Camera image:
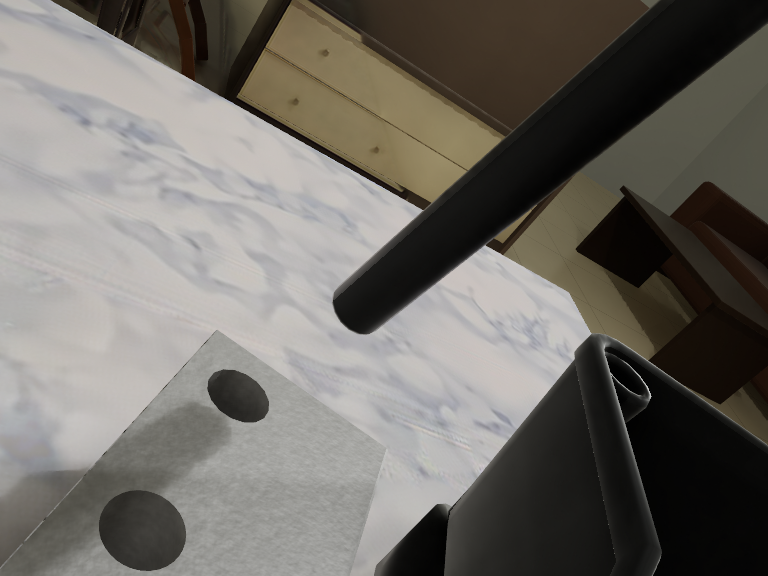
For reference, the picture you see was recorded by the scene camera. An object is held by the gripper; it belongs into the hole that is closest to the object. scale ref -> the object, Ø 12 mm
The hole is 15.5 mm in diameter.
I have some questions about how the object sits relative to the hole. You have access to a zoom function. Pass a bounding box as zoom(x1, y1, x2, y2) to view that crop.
zoom(90, 160, 500, 570)
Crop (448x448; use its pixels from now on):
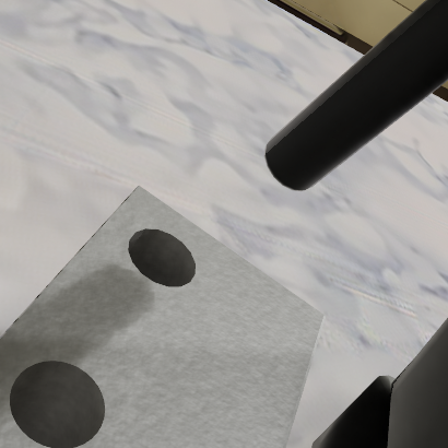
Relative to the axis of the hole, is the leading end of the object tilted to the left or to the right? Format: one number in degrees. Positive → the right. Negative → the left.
-9
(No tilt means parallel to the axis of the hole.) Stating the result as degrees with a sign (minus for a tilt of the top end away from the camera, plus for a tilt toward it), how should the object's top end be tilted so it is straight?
-11°
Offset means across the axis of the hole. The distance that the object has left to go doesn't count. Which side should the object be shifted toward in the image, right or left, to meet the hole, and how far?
Left, 9.1 mm
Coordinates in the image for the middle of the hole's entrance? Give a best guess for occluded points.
(162, 257)
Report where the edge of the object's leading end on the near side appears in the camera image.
(276, 181)
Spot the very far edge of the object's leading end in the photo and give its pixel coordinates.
(300, 149)
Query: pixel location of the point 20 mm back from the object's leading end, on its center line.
(356, 108)
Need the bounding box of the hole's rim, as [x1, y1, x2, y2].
[128, 228, 195, 286]
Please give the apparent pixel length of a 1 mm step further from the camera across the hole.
3.2
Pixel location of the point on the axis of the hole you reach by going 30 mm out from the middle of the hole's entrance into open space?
(234, 158)
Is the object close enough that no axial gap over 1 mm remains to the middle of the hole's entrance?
No
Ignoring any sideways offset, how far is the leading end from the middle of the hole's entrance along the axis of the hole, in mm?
35.5 mm
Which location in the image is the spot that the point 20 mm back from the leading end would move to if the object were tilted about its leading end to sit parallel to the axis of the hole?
(348, 88)
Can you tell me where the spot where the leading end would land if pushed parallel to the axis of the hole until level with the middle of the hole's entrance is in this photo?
(199, 280)
